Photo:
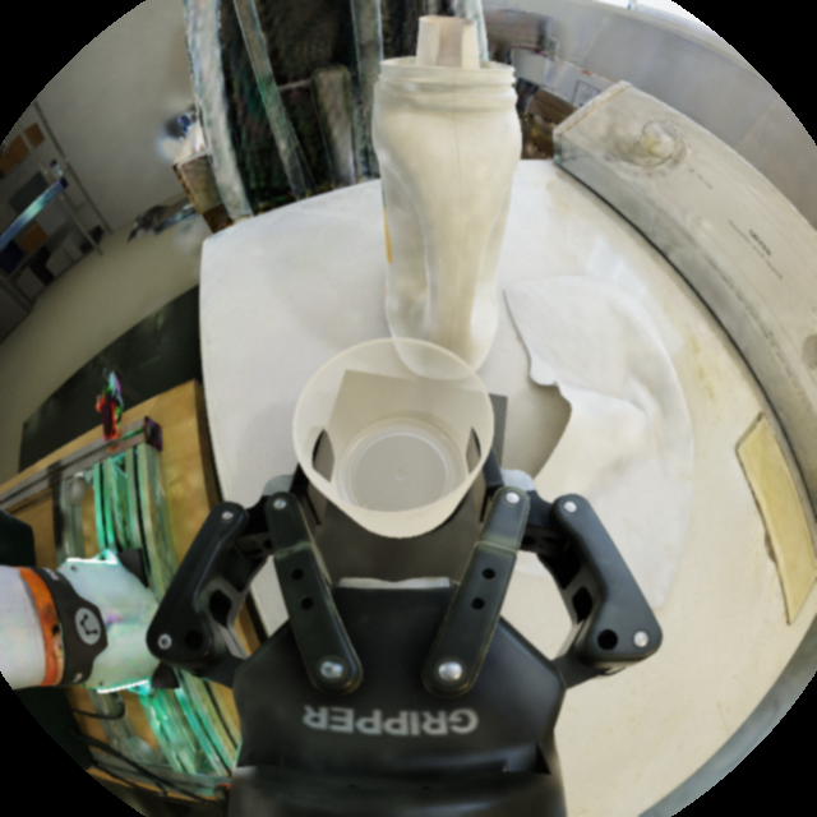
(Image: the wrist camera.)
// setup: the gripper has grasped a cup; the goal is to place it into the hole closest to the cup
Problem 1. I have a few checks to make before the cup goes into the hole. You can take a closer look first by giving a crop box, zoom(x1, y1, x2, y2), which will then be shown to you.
zoom(280, 370, 520, 610)
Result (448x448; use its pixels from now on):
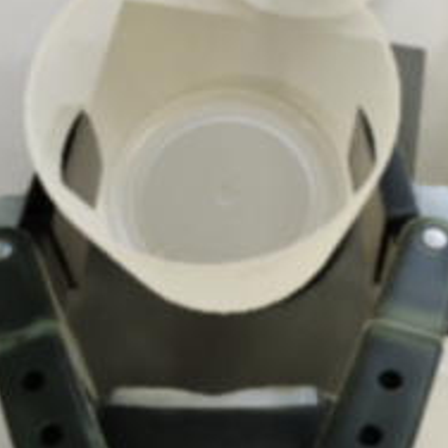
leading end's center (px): (226, 197)
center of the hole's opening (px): (239, 187)
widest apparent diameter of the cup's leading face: 225 px
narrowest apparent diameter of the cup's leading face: 211 px
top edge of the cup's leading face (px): (227, 97)
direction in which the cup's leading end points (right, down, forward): [0.03, 0.51, 0.86]

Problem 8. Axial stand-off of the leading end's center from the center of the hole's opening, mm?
Hard to tell when looking along the axis: probably 3 to 20 mm. A look from the side would help.
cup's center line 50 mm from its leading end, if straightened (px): (213, 136)
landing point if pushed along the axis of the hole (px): (226, 202)

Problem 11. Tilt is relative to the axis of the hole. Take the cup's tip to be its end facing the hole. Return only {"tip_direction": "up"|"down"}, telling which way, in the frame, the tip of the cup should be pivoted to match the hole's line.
{"tip_direction": "up"}

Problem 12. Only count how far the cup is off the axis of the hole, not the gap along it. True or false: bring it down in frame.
False

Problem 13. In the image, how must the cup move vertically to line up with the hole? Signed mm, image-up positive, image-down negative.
+4.2 mm
